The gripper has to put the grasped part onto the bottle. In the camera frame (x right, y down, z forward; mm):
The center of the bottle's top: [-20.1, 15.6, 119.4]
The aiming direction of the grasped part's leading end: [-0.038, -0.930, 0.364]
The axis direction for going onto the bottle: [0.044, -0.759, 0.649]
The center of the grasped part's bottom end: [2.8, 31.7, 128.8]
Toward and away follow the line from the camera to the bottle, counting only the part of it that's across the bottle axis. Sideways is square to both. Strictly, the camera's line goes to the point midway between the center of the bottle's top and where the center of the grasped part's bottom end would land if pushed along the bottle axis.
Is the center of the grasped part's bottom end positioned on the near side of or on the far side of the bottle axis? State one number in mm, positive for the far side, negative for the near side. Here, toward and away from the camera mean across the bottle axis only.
15.1

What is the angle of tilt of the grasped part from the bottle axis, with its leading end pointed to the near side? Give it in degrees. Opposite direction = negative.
19

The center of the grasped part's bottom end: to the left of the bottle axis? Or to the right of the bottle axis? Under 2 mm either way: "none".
Right

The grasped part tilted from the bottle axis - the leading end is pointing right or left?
Left
